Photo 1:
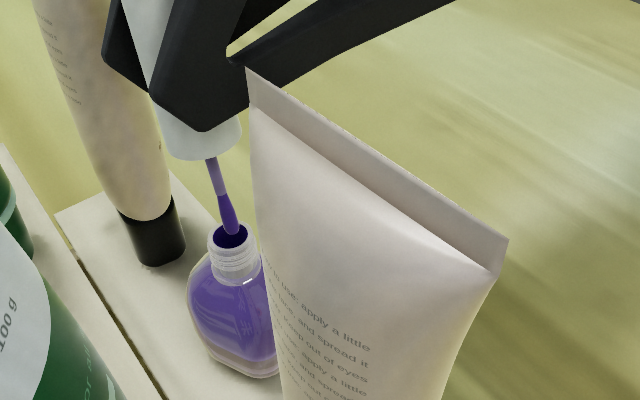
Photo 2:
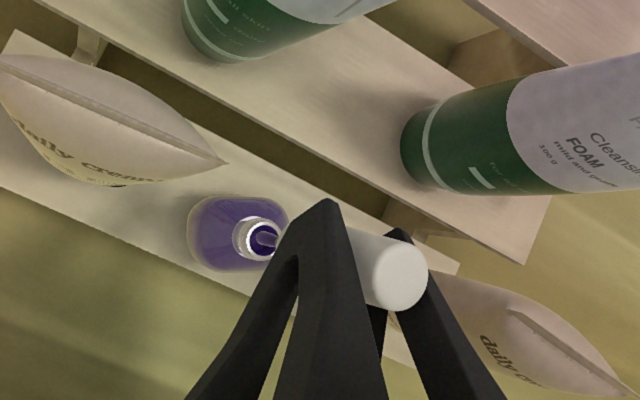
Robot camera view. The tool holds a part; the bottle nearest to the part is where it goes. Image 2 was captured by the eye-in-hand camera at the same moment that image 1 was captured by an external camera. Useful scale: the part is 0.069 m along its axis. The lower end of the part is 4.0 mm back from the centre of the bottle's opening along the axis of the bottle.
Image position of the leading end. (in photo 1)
(233, 231)
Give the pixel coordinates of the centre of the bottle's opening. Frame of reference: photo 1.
(230, 235)
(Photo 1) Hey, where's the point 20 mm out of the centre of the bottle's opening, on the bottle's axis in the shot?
(218, 178)
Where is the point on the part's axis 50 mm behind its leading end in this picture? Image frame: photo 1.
(176, 47)
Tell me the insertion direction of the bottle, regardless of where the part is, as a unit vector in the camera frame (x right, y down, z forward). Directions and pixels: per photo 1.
[0.03, 0.72, 0.70]
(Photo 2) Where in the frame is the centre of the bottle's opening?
(264, 240)
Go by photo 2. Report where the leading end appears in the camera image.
(260, 237)
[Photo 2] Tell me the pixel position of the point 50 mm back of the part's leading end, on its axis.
(352, 263)
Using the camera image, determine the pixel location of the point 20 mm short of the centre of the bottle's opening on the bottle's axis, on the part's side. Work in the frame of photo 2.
(285, 246)
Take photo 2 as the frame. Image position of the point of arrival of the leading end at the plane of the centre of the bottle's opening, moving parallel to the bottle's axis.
(256, 236)
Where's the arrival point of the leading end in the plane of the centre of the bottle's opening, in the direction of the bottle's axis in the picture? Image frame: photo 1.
(235, 241)
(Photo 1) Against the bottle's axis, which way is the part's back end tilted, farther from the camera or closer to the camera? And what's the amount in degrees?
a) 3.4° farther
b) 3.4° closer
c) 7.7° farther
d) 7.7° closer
c
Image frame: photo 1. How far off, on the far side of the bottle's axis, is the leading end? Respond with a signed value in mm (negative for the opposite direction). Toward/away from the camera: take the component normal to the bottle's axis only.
-2.7
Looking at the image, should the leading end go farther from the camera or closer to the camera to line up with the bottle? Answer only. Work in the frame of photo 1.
Farther
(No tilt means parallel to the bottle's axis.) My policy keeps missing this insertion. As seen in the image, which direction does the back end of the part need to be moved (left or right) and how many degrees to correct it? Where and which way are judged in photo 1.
Right, 4.4 degrees
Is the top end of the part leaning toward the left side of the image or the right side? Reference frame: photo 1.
Left side
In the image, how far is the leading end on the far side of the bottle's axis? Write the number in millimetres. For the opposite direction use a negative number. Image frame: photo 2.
-2.8
